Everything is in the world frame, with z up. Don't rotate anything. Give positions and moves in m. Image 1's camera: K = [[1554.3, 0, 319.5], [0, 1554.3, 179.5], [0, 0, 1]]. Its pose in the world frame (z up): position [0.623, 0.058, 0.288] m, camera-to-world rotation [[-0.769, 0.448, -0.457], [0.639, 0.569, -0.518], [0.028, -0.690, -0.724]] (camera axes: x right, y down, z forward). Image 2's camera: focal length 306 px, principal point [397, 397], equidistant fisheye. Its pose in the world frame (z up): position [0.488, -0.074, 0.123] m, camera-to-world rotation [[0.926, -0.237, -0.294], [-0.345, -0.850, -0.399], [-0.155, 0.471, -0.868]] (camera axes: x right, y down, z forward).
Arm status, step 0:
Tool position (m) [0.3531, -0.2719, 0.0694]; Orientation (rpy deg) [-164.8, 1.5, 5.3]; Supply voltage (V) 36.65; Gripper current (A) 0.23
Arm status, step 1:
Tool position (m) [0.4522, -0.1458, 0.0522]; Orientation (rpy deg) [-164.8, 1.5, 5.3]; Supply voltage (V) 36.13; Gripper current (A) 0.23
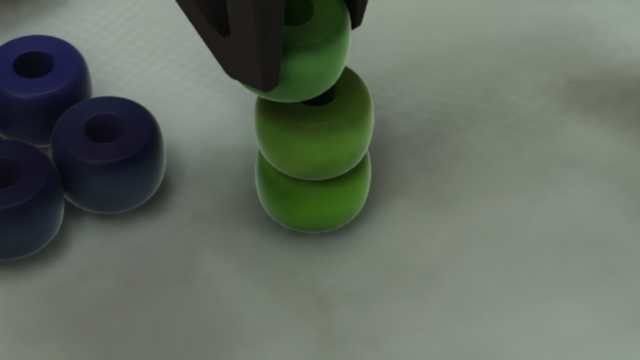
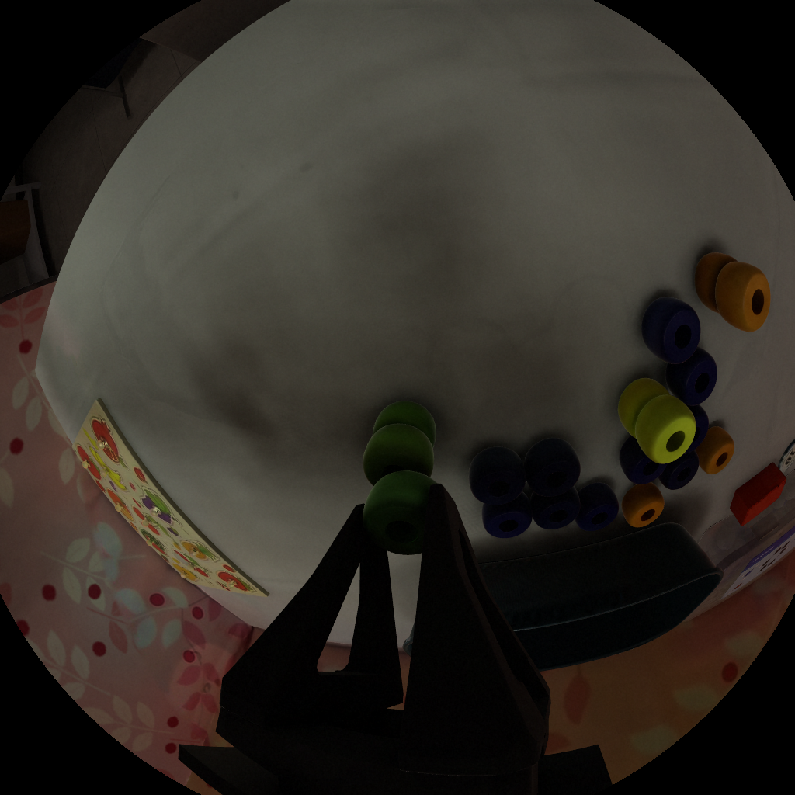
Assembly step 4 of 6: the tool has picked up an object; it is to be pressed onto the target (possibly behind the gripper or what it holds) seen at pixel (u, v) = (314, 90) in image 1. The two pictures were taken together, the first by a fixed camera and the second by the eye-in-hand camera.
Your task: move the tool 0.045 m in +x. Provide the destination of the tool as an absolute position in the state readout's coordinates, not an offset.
[0.4972, -0.1458, 0.0522]
